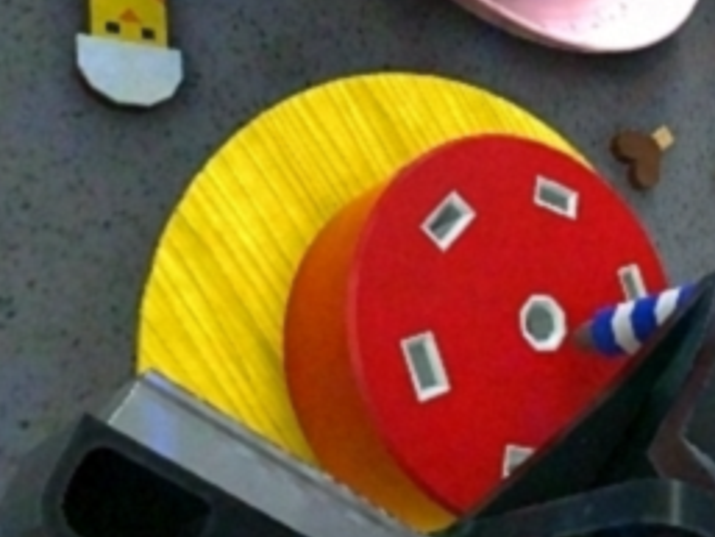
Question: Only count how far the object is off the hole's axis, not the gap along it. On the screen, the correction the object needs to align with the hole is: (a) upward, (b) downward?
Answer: (a) upward

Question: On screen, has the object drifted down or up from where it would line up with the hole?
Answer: Down

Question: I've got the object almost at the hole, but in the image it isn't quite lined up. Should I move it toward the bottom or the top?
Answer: top

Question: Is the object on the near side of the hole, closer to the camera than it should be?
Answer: No
